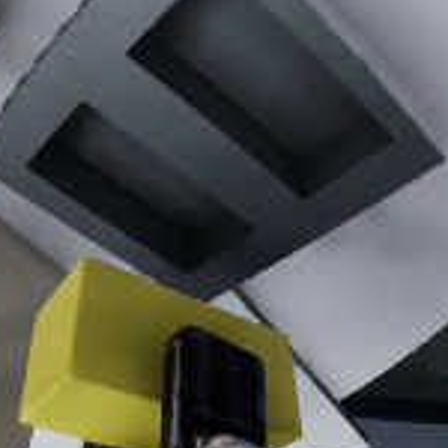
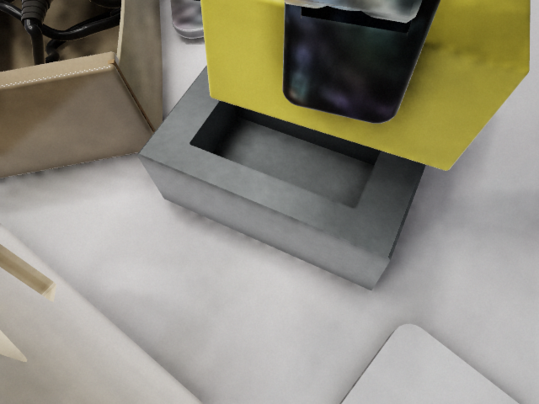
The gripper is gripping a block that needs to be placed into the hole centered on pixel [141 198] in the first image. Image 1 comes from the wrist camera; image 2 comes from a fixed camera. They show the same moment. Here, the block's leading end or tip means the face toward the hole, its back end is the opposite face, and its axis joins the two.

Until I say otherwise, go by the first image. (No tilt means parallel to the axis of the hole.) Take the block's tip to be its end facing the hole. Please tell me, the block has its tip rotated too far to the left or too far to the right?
Too far to the left.

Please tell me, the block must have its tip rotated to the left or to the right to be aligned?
To the right.

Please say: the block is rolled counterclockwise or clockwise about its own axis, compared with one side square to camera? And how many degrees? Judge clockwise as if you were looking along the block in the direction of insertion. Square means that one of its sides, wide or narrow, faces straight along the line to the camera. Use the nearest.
clockwise, 32°

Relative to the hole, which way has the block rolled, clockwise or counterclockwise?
counterclockwise

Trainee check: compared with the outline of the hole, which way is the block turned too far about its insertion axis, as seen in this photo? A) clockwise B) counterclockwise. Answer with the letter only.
B

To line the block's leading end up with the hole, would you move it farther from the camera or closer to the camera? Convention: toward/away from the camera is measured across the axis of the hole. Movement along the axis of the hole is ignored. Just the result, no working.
closer

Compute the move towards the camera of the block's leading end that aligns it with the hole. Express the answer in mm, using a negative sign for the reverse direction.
11.0
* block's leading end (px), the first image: (165, 326)
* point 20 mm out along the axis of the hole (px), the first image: (127, 253)
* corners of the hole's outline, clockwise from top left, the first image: (82, 99), (257, 230), (187, 275), (24, 166)
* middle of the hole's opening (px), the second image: (286, 140)
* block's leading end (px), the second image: (338, 94)
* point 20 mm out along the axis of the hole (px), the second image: (284, 98)
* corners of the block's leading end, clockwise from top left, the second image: (250, 29), (459, 89), (447, 173), (208, 98)
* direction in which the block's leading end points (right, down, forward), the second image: [-0.06, 0.49, 0.87]
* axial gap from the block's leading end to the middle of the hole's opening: 31.2 mm
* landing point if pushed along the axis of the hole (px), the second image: (329, 163)
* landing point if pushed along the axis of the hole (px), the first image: (180, 235)
